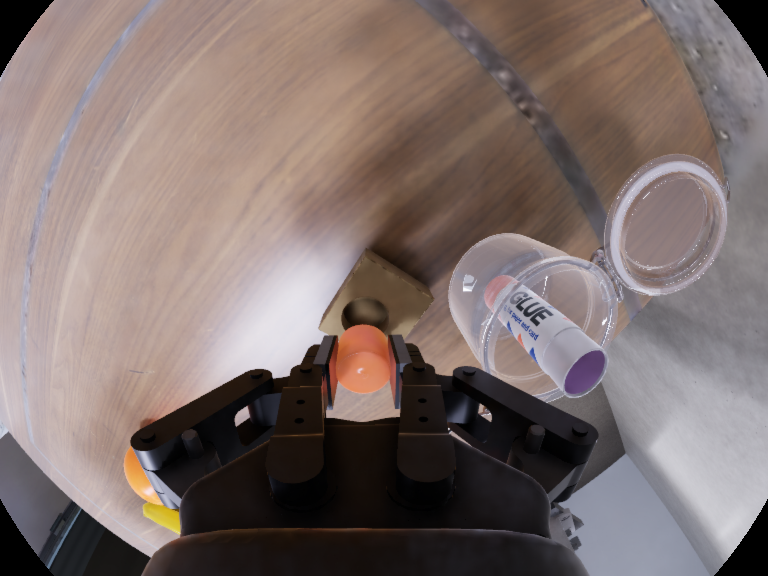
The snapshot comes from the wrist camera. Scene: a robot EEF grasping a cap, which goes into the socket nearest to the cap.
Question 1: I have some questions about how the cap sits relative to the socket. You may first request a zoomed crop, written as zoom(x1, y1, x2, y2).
zoom(290, 260, 410, 380)
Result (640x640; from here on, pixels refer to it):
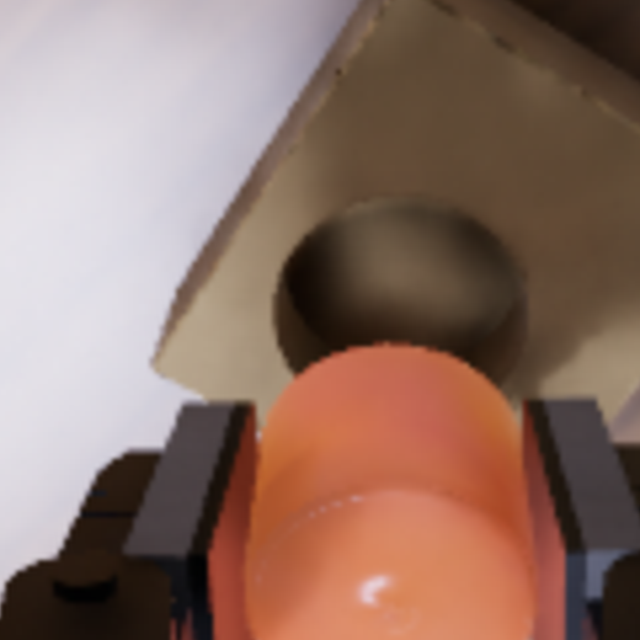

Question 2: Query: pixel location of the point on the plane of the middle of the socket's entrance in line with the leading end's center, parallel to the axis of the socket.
(393, 381)

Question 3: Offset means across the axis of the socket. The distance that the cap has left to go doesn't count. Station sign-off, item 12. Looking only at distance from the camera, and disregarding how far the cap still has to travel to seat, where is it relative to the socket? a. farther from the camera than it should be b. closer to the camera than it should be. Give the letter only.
a

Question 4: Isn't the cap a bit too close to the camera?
No

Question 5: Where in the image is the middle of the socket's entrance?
(400, 317)

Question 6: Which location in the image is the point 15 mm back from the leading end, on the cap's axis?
(391, 544)

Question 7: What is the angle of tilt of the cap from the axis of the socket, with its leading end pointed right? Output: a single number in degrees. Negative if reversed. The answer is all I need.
-1

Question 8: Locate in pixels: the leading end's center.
(391, 461)

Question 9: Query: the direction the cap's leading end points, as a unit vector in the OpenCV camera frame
[-0.06, -0.35, 0.93]

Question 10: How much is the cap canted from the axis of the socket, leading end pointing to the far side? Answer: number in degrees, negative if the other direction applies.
-1

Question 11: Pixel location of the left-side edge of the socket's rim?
(272, 312)

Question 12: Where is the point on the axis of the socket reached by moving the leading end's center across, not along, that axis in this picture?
(398, 392)
